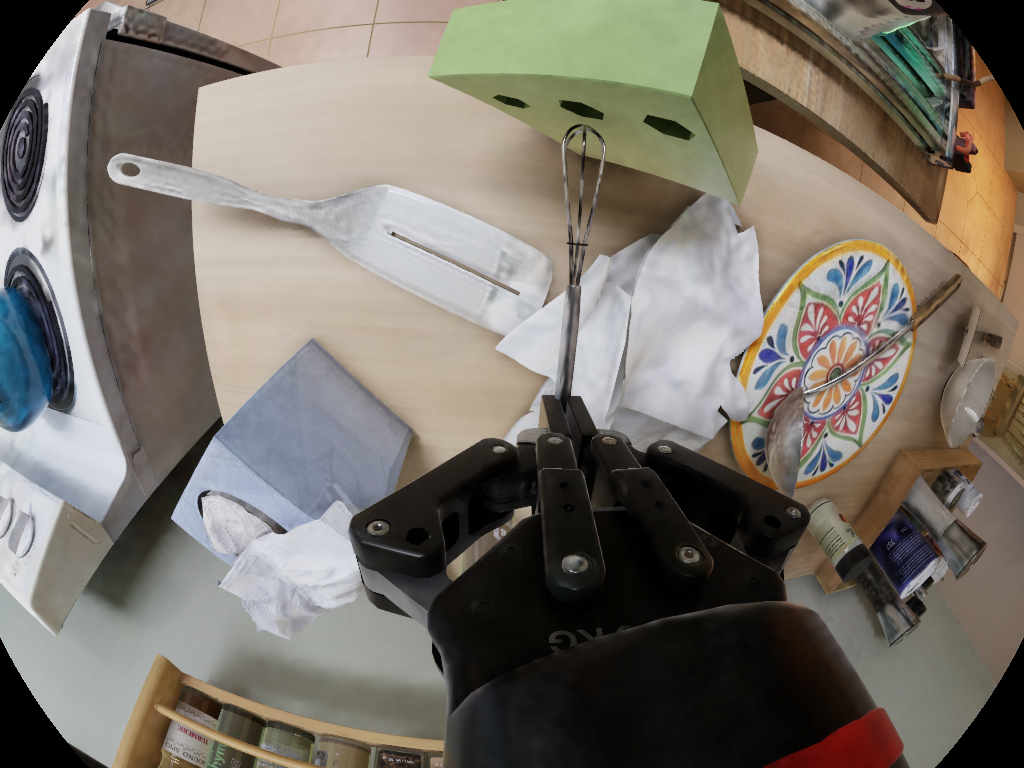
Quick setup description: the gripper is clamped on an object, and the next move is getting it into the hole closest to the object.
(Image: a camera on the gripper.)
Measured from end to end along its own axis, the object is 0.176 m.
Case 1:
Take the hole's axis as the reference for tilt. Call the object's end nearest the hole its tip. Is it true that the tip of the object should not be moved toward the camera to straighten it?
No
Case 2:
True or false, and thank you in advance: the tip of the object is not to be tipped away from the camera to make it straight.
True
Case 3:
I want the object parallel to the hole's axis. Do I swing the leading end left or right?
right
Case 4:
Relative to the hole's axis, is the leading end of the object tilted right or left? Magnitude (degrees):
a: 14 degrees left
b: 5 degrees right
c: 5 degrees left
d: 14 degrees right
a
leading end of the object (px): (585,124)
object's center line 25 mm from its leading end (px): (581,185)
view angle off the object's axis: 73 degrees
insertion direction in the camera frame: [0.29, -0.85, -0.43]
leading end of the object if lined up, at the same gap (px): (577,121)
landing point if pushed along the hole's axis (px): (589,113)
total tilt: 15 degrees
